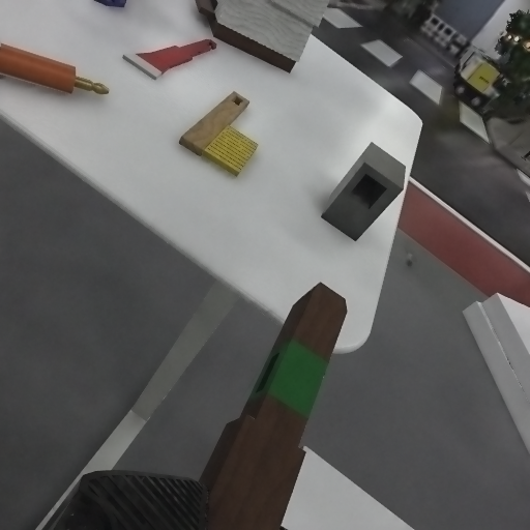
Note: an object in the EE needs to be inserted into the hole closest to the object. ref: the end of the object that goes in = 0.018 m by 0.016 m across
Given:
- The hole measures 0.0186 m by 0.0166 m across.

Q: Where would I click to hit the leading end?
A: [323, 297]

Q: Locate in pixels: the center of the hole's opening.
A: [367, 192]

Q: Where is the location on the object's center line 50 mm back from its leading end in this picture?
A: [277, 408]

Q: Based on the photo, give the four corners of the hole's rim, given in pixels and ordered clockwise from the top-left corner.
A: [366, 173], [387, 188], [368, 209], [348, 195]

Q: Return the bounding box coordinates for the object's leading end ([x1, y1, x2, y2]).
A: [301, 280, 347, 313]

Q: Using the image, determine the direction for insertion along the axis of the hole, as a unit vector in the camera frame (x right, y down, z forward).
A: [0.31, -0.54, 0.79]

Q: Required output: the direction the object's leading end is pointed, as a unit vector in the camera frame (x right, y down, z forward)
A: [0.40, -0.69, 0.61]

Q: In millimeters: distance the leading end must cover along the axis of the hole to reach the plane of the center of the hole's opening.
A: 122.1 mm

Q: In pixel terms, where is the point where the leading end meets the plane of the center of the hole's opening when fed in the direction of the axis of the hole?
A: [360, 183]

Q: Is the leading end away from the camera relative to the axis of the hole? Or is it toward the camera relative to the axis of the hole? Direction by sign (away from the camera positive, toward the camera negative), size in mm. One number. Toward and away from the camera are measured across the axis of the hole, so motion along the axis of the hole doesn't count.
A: -4.4

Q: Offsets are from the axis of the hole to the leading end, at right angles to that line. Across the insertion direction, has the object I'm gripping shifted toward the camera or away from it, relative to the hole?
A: It has shifted toward the camera.

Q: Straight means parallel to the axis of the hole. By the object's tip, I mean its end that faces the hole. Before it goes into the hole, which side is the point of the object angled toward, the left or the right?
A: It's angled toward the right.

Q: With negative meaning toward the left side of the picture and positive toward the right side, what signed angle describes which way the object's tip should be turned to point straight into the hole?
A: -4°

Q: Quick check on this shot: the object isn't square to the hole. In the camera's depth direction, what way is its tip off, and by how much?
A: Toward the camera, 14°

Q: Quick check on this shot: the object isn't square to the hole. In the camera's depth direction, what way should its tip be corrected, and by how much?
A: Away from the camera, 14°
